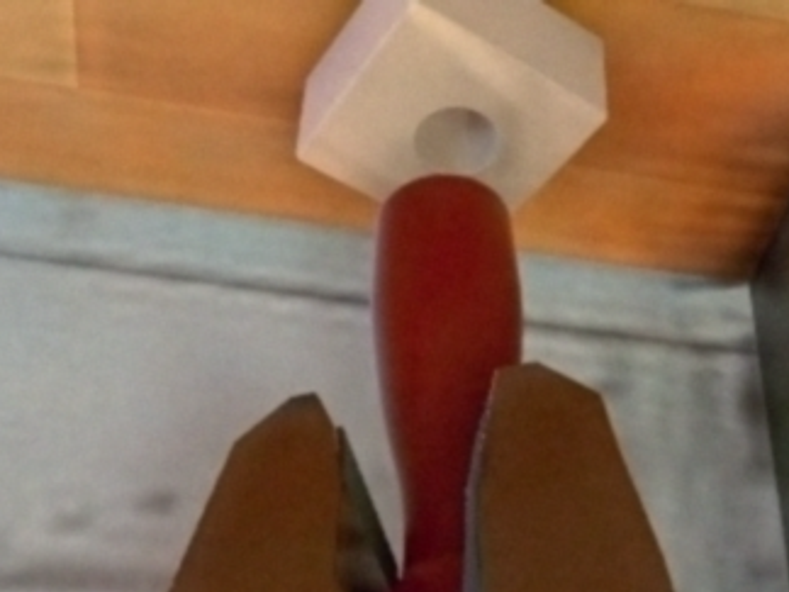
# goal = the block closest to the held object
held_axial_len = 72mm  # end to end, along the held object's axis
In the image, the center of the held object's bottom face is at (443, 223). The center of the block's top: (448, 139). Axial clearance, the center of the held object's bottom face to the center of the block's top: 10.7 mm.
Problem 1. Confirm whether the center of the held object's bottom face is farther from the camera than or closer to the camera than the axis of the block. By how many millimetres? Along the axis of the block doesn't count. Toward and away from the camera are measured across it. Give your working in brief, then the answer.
Leading end at (443, 223), block at (448, 139)
Gap along the axis ≈ 10.7 mm
Pushed straight on, it lands at (446, 167)
Its miss has a component of 27.5 px farther from the camera
Scale that way ≈ 5.97 px/mm
Offset = 27.5 / 5.97 = 4.6 mm
Final answer: Farther, 4.6 mm
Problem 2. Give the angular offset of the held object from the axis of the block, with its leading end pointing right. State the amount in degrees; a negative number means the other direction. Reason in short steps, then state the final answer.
Leading end at (443, 223)
50 mm back along its center line: (454, 555)
If it were straight, that would be at (428, 555)
The difference has a component of 25.1 px right
At about 9.49 px/mm, that's 25.1 / 9.49 = 2.6 mm
Its tail end leans asin(2.6 / 50) = 3° that way, so its leading end points left
Final answer: -3
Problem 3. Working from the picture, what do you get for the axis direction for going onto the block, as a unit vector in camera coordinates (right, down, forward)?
[0.03, -0.81, 0.59]
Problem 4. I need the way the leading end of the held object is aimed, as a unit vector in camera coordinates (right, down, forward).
[-0.02, -0.81, 0.59]
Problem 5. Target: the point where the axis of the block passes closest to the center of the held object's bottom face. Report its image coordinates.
(445, 196)
